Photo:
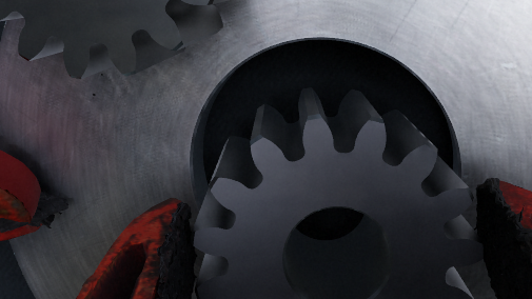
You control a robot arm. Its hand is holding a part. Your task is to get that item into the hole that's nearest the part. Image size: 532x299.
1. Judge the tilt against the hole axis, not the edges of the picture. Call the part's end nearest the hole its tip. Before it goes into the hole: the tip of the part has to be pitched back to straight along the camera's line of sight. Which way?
Toward the lens
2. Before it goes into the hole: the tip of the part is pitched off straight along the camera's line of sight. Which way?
Away from the lens
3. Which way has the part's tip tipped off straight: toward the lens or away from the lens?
Away from the lens, by 4°.
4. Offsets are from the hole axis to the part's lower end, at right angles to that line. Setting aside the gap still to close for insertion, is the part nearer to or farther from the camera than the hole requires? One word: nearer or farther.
farther
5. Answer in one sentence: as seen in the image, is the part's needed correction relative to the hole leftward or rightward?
Its needed correction is leftward.
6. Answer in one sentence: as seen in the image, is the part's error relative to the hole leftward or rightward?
Its error is rightward.
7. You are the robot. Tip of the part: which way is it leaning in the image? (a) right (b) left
b
